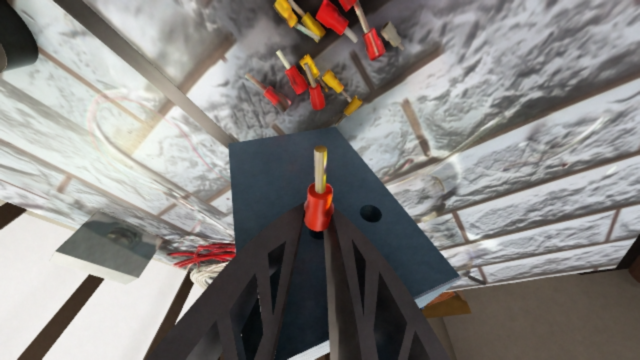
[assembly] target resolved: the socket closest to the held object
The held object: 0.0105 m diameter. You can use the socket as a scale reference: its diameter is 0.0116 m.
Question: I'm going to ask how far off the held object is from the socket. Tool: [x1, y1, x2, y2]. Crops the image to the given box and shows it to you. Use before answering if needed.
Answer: [200, 70, 440, 310]
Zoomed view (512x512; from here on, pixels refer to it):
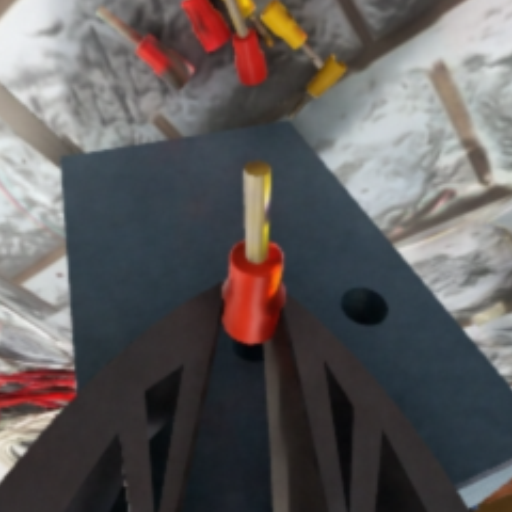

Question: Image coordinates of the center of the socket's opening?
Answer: [254, 338]

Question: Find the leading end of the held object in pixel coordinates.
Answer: [251, 319]

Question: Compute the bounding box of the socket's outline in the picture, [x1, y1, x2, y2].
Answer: [229, 317, 280, 361]

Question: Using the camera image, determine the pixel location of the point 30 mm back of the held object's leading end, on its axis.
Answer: [262, 185]

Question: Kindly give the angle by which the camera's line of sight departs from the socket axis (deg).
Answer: 33°

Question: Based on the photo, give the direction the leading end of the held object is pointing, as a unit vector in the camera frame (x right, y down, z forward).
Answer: [-0.05, 0.72, 0.69]

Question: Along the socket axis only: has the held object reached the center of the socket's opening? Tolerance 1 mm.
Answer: No

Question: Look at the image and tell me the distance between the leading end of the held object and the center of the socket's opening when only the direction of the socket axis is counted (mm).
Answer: 21.5 mm

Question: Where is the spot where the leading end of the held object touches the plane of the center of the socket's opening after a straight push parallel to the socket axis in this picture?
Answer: [249, 378]

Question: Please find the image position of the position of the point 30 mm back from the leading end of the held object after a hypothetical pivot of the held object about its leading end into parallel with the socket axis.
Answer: [257, 184]

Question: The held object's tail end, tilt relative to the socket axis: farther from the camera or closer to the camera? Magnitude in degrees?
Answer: 0°

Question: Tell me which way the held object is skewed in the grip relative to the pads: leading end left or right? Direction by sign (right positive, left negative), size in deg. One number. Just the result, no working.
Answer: 7

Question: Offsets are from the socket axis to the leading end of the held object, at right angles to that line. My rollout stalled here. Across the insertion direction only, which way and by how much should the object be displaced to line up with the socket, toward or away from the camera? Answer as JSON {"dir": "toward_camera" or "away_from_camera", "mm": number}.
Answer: {"dir": "away_from_camera", "mm": 9.8}

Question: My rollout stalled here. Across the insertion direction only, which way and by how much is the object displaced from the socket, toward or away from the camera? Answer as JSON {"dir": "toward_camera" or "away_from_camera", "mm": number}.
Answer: {"dir": "toward_camera", "mm": 9.8}
